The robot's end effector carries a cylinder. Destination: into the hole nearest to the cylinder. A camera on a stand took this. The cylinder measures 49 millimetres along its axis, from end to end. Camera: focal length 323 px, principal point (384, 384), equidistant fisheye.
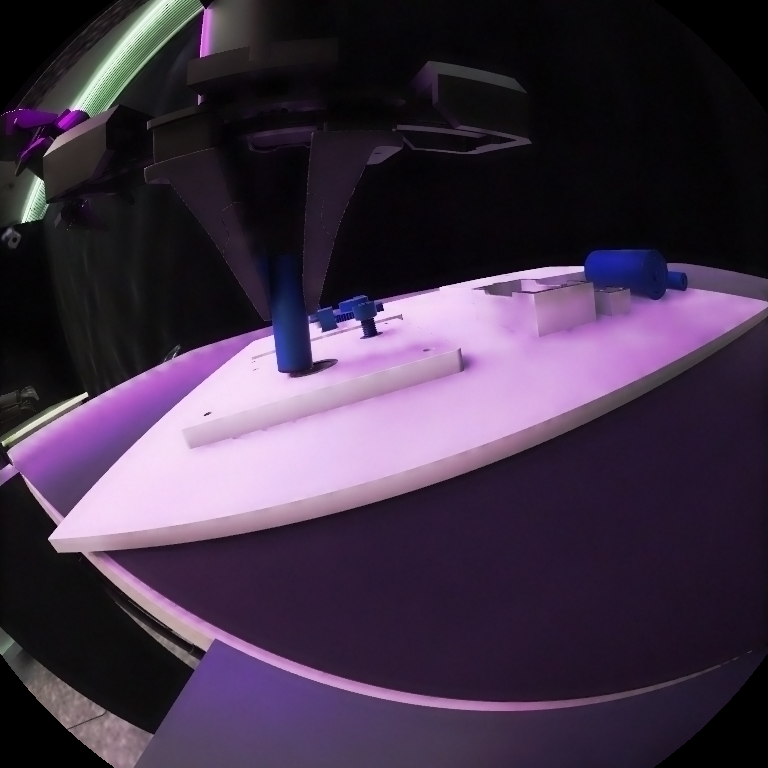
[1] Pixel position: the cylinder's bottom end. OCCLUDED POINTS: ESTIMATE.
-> (295, 369)
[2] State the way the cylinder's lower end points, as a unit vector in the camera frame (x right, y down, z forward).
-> [0.06, 0.97, 0.25]
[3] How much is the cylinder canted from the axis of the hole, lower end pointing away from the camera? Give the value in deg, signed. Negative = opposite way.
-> -2.1
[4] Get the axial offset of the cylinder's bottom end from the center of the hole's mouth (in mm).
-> 1.7 mm
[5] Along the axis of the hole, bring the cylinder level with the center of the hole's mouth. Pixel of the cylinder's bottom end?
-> (296, 373)
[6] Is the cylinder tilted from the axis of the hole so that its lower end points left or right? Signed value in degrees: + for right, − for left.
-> -10.9
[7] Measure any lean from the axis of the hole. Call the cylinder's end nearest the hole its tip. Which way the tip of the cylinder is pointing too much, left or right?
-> It points too much to the left.
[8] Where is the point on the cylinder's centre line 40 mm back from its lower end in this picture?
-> (287, 277)
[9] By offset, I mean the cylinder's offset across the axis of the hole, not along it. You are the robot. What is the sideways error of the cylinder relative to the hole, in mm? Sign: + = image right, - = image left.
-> -7.7 mm
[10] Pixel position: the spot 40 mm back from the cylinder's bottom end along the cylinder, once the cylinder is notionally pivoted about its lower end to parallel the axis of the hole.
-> (269, 280)
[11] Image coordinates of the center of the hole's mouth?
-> (313, 367)
